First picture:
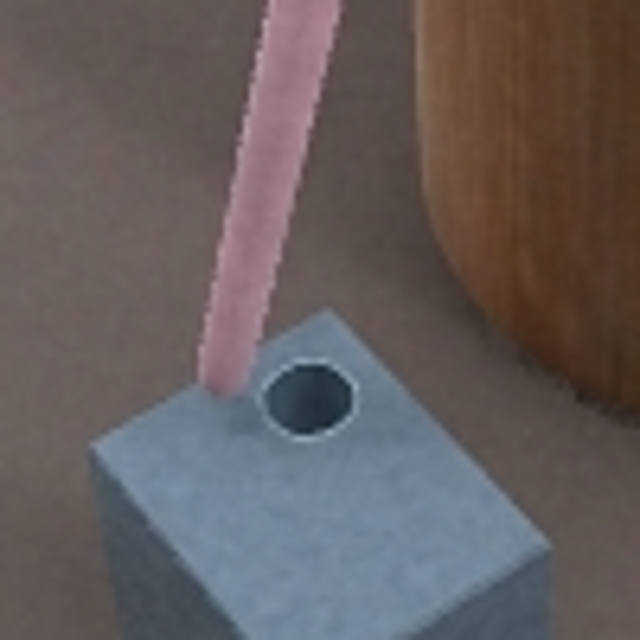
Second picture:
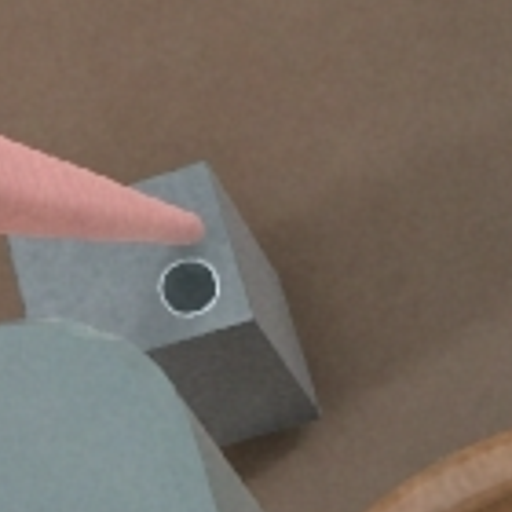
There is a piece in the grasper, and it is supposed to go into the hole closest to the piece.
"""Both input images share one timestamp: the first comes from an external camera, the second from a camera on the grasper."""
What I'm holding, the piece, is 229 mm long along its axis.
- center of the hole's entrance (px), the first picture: [309, 398]
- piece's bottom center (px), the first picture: [218, 393]
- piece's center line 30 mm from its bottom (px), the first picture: [284, 97]
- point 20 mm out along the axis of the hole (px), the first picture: [293, 235]
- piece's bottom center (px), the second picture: [191, 229]
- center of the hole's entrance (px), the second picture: [189, 287]
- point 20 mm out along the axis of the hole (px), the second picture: [156, 243]
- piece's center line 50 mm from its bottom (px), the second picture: [135, 217]
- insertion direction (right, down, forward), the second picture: [0.39, 0.37, 0.84]
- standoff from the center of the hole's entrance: 3.0 mm
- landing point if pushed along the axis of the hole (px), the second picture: [195, 236]
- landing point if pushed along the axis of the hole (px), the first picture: [221, 416]
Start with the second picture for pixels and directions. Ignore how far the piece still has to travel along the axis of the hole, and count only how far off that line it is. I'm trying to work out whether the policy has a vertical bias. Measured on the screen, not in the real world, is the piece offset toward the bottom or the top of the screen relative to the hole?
Top
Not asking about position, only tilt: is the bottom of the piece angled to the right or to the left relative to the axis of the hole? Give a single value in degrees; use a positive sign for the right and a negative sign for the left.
-2.8
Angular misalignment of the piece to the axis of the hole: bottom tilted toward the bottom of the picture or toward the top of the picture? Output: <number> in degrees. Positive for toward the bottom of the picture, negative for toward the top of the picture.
-16.4
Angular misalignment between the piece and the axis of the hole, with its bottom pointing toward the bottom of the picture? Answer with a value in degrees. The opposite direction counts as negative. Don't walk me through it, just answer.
-16.4
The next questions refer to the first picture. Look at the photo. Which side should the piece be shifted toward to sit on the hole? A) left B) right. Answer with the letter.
B
